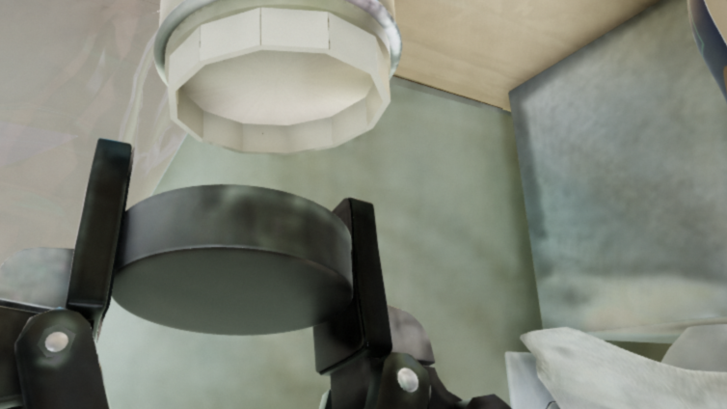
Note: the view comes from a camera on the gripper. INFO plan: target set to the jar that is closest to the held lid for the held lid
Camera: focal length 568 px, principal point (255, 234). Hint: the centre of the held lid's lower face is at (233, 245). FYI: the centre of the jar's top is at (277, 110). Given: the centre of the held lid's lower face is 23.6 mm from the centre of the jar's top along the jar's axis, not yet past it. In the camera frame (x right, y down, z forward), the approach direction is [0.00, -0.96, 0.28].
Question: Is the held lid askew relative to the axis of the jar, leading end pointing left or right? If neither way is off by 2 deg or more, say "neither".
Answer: neither
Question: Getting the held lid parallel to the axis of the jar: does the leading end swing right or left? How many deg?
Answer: Left, 1.3 deg
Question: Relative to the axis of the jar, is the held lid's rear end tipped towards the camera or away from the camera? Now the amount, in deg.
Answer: Towards, 10.9 deg
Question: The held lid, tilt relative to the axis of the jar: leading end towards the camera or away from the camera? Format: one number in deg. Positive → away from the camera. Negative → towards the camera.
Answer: 10.9
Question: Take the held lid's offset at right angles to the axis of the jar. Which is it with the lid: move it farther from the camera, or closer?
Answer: Move it closer to the camera, 16.1 mm.
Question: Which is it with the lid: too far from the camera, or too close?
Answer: Too far from the camera, 16.1 mm.
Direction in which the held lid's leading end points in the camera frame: [0.02, -0.89, 0.46]
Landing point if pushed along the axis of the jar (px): (234, 145)
